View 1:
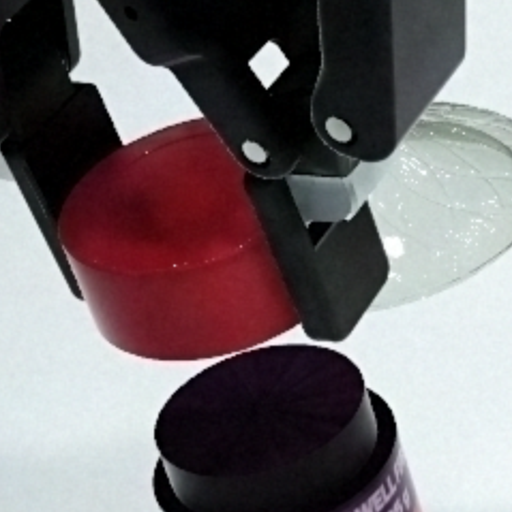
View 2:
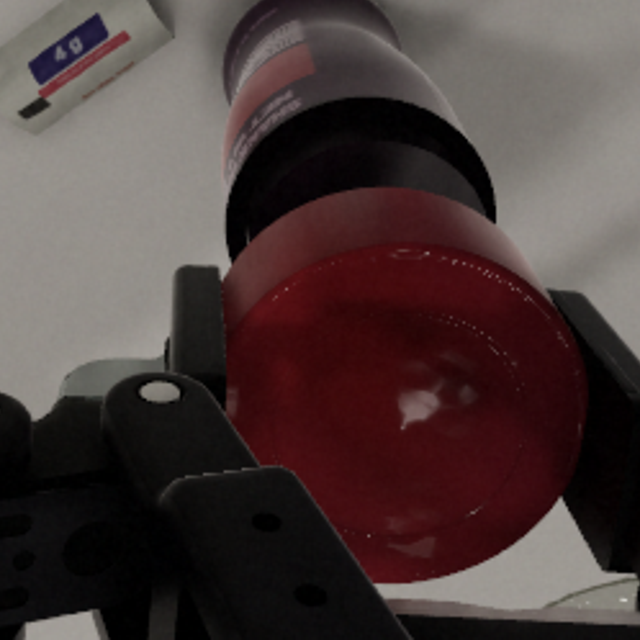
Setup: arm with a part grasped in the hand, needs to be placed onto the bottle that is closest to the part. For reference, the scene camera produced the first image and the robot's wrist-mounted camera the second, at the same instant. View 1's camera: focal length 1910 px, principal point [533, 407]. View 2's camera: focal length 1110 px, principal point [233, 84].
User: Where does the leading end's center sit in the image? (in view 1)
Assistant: [224, 276]

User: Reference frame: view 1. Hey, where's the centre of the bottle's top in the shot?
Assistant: [259, 407]

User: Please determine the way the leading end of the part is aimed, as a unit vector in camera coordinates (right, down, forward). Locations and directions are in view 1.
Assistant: [0.19, 0.75, 0.63]

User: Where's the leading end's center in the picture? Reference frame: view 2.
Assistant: [377, 347]

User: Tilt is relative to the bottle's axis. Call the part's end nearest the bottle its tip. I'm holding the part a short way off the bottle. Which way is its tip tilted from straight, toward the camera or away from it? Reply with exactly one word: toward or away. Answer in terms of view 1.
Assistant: away

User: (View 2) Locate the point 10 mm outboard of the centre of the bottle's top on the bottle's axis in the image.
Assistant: [378, 282]

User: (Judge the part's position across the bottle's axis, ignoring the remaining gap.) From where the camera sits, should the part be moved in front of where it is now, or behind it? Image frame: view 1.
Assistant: behind

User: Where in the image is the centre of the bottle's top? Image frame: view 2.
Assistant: [369, 253]

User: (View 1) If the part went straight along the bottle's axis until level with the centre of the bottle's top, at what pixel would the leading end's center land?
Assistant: [270, 415]

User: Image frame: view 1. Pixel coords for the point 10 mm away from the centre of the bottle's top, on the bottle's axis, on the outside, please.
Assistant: [245, 366]

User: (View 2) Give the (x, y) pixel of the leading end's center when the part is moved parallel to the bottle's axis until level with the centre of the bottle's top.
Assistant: [348, 244]

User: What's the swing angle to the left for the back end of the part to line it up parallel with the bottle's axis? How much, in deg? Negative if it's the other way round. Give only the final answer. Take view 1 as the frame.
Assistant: -1

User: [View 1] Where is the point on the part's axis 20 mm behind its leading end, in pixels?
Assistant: [191, 186]

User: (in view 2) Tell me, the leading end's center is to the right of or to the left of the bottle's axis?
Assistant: left

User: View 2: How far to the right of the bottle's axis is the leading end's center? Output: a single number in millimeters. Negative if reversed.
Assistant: -3
